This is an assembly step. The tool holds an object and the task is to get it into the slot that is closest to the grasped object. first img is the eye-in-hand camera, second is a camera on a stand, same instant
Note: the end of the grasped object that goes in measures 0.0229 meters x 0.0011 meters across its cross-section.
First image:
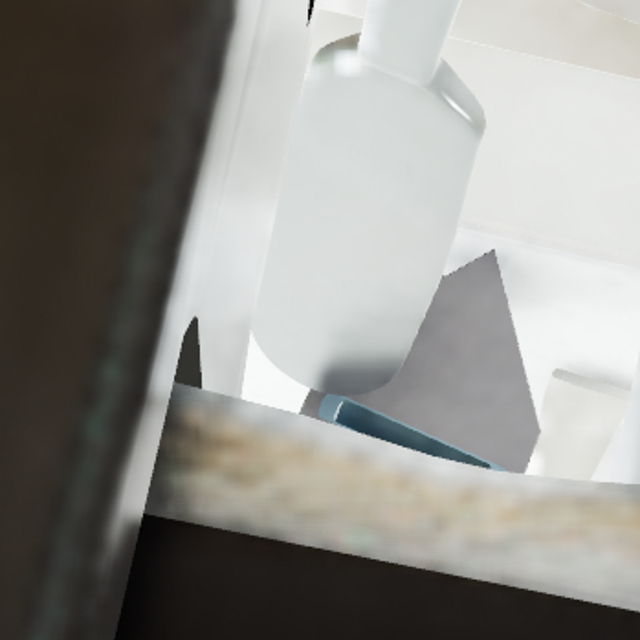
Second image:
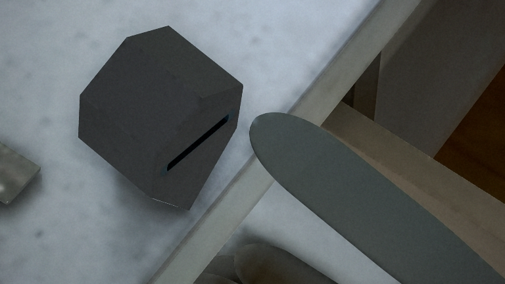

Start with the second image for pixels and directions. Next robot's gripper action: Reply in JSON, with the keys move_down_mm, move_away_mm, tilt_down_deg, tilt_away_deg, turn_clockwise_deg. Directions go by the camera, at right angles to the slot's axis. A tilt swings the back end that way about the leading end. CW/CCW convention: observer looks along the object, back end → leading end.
{"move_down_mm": 15.7, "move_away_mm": -8.8, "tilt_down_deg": -1, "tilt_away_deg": 0, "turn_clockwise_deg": 2}
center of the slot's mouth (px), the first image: (412, 442)
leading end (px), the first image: (309, 385)
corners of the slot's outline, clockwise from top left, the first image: (342, 397), (493, 465), (484, 488), (332, 420)
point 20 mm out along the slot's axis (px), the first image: (433, 404)
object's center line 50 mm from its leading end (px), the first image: (349, 258)
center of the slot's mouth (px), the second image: (198, 142)
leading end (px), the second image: (255, 118)
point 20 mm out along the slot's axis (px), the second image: (250, 184)
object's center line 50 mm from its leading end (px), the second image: (386, 225)
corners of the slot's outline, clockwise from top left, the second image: (167, 164), (229, 113), (228, 120), (166, 172)
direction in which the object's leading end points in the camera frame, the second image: [-0.73, -0.60, 0.32]
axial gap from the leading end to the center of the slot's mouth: 5.8 mm
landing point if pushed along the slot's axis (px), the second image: (240, 106)
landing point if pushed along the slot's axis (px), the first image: (306, 396)
